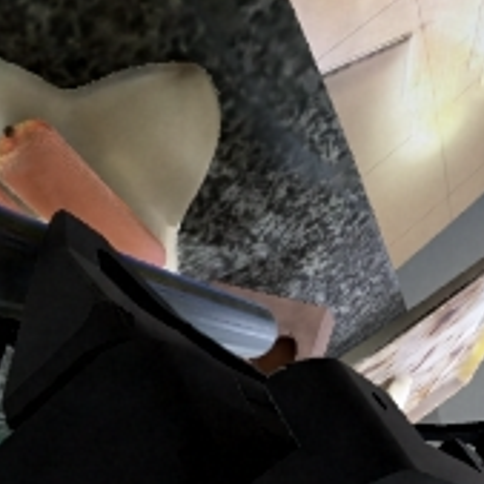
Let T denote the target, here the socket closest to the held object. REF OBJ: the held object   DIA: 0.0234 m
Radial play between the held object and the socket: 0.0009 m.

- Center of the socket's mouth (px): (272, 350)
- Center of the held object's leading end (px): (252, 330)
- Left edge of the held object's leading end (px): (227, 333)
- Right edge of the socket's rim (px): (297, 347)
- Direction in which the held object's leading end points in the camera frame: [0.42, 0.28, 0.86]
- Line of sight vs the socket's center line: 23 degrees

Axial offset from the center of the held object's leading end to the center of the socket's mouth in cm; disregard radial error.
Hard to tell from this far: roughly 2.30 to 5.40 cm. A closer look would help.
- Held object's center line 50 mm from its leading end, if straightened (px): (211, 287)

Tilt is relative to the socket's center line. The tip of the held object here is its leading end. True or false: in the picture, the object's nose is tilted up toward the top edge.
True

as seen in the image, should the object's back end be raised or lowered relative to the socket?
it should be raised.

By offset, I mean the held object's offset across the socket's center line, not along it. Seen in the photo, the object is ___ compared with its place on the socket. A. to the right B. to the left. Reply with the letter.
A

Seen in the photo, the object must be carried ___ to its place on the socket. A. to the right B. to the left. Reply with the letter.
B
